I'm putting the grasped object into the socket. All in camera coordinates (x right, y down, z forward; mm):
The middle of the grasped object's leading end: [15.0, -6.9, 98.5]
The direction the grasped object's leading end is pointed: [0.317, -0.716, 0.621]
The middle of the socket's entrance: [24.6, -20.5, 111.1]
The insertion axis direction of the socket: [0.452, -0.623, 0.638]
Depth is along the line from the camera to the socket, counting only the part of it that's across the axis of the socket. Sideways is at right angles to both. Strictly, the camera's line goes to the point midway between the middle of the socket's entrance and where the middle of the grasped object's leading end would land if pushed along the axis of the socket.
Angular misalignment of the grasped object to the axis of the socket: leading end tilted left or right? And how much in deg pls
left, 9°

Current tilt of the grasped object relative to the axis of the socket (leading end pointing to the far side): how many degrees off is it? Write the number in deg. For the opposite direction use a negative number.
-2

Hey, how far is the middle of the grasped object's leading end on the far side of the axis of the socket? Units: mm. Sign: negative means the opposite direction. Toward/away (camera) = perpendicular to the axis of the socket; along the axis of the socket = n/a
0.9
